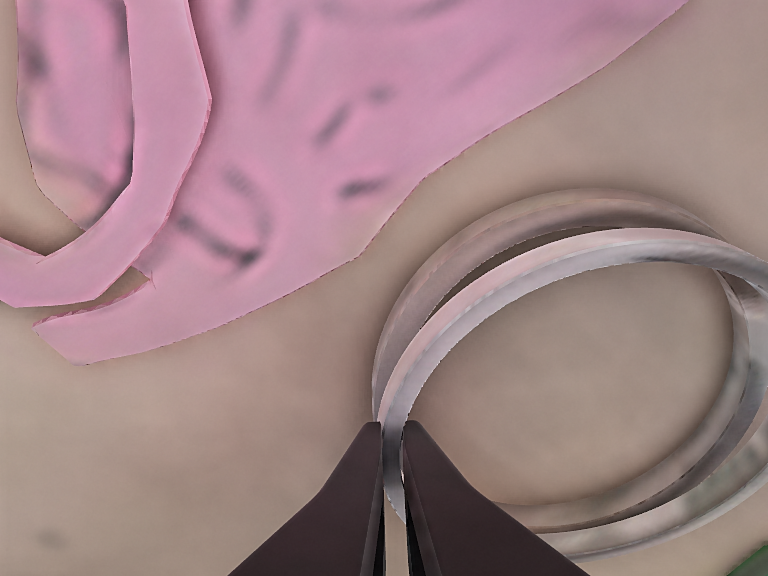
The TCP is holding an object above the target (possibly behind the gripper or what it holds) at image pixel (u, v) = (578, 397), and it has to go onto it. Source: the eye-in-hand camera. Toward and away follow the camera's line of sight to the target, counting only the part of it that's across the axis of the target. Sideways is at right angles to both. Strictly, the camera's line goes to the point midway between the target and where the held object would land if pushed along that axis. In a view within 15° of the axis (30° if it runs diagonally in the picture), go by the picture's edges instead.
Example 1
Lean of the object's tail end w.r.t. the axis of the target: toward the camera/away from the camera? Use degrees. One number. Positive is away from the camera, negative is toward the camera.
5

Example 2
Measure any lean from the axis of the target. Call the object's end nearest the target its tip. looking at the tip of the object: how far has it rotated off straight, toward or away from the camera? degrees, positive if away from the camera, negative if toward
-5°

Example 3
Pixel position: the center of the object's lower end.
(584, 417)

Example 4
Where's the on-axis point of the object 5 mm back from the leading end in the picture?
(593, 435)

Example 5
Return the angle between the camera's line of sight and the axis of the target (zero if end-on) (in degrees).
41

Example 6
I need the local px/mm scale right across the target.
4.8

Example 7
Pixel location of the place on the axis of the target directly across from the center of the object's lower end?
(592, 416)
